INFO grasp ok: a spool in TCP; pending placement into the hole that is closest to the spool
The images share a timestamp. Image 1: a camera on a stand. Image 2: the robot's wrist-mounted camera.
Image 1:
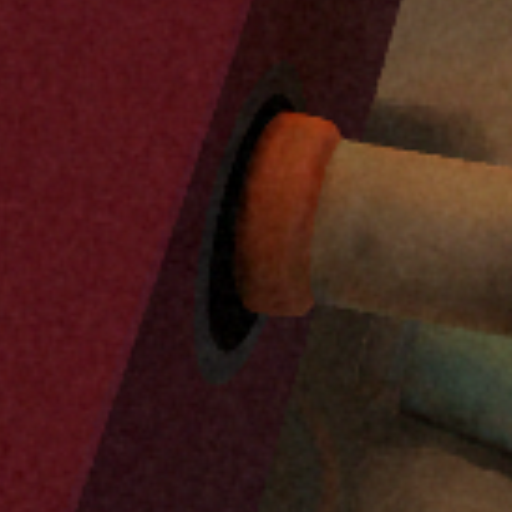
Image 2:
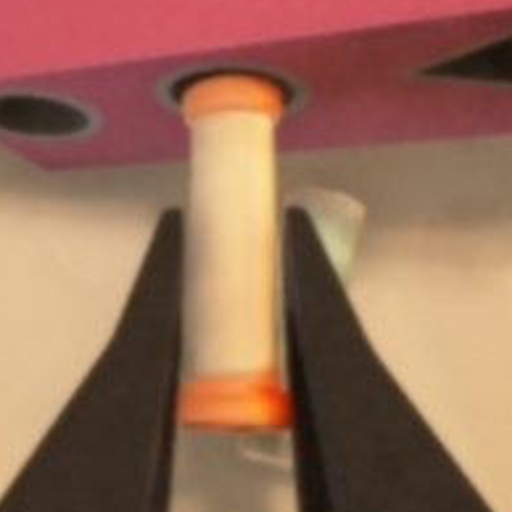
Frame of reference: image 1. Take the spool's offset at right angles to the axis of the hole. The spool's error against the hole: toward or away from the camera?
Toward
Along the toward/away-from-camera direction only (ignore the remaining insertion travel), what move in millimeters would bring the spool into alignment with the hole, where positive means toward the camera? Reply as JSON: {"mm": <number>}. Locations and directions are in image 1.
{"mm": -1.6}
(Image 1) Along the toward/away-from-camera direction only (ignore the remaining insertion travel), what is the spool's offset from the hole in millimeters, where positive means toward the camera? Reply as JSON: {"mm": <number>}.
{"mm": 1.6}
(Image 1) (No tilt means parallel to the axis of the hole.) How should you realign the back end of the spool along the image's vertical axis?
Tilt it down
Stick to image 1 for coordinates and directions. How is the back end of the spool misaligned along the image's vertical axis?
Tilted up
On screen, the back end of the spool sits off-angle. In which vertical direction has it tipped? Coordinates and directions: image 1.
Up
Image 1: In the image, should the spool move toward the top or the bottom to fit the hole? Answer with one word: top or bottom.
bottom
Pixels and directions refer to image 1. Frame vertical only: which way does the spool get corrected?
Toward the bottom
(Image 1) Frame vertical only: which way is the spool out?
Toward the top
